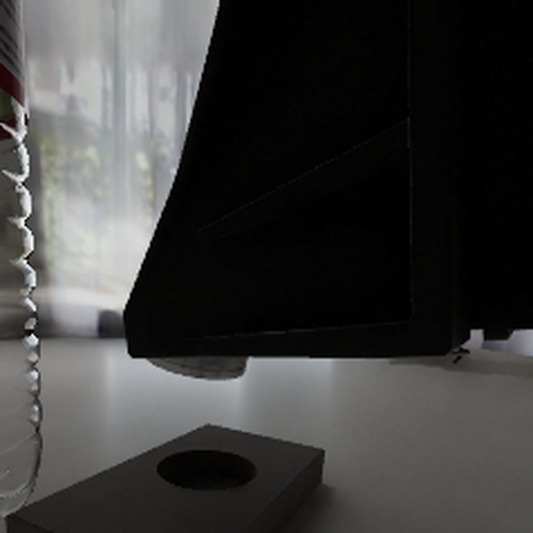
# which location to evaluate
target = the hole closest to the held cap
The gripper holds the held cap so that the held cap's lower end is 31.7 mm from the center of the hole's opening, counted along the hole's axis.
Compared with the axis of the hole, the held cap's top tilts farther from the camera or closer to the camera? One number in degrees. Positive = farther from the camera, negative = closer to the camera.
-8

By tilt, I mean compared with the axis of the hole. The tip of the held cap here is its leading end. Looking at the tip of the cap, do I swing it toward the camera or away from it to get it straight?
Toward

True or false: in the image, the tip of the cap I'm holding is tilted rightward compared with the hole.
False

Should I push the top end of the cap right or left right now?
Left

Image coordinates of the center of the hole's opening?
(207, 467)

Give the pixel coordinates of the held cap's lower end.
(195, 361)

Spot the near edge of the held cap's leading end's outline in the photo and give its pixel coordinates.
(192, 377)

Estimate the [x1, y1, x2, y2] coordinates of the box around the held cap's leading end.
[143, 345, 245, 380]

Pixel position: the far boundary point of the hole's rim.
(207, 449)

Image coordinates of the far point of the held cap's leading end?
(197, 348)

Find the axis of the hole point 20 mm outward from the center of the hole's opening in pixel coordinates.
(210, 403)

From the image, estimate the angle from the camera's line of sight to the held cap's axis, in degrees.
73°

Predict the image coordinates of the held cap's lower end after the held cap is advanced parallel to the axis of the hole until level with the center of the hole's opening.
(192, 466)
